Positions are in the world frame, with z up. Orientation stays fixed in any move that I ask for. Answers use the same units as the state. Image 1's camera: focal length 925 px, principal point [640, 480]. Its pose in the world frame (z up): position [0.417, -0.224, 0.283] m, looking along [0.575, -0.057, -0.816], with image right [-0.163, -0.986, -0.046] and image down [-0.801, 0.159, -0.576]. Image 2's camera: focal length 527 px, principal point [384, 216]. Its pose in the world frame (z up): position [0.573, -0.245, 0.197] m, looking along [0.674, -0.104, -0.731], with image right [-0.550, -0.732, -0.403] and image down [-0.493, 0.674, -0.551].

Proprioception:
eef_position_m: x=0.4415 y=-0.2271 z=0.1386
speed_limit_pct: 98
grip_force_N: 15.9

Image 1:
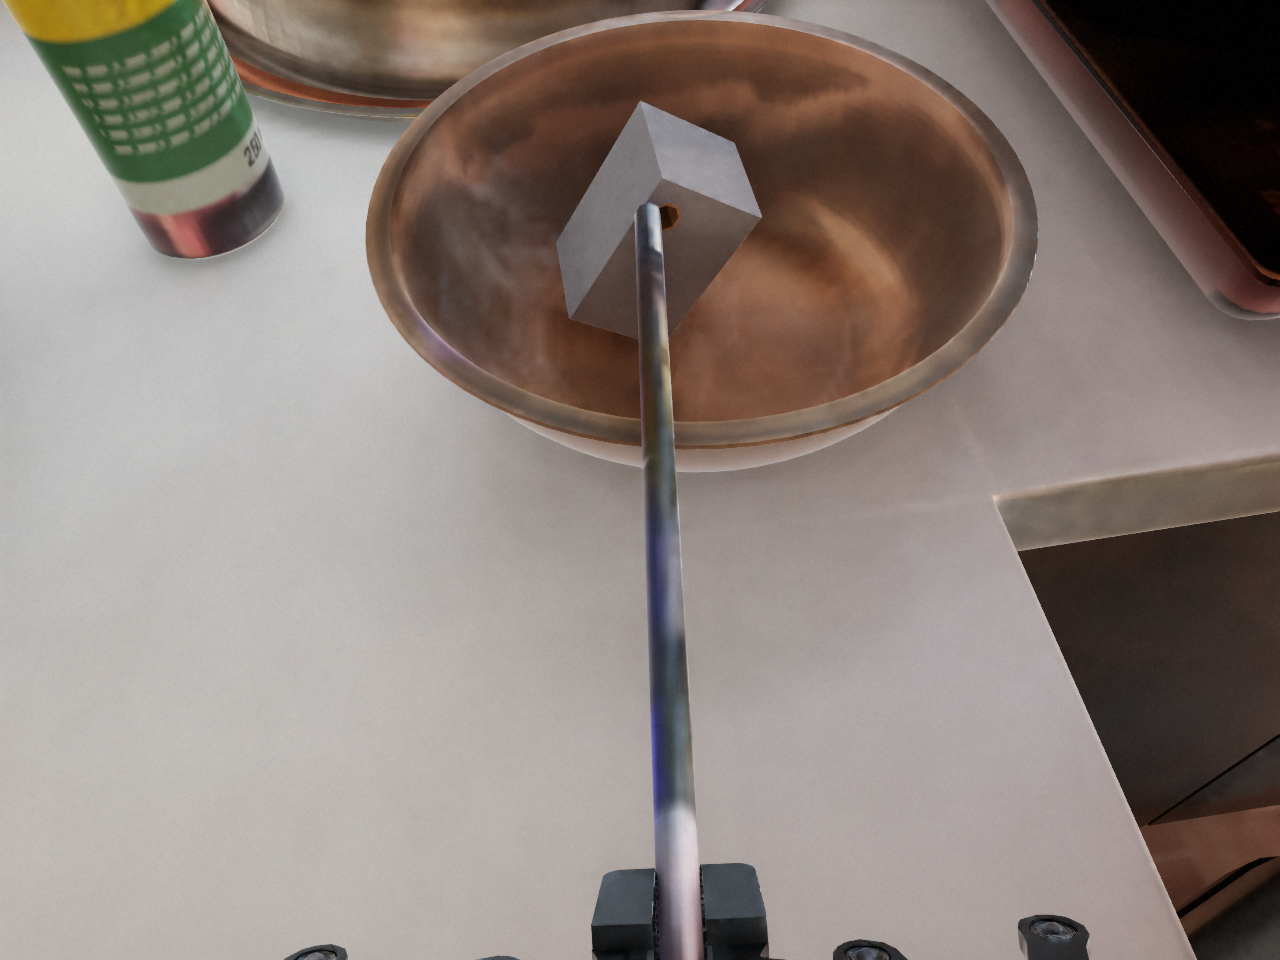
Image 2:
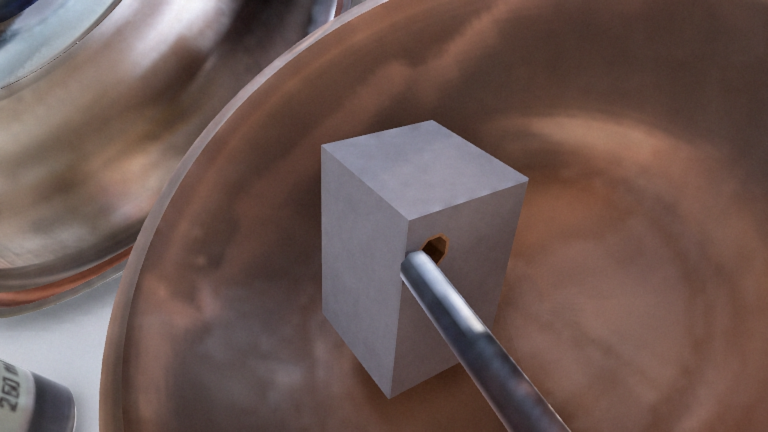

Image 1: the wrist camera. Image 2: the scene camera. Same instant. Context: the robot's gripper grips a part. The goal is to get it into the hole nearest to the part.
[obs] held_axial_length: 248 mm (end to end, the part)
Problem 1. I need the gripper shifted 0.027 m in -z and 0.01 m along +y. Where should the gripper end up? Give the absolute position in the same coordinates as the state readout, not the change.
x=0.4415 y=-0.2171 z=0.1116
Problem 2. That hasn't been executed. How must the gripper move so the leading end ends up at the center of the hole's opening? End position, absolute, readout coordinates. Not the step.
x=0.4430 y=-0.2324 z=0.1350
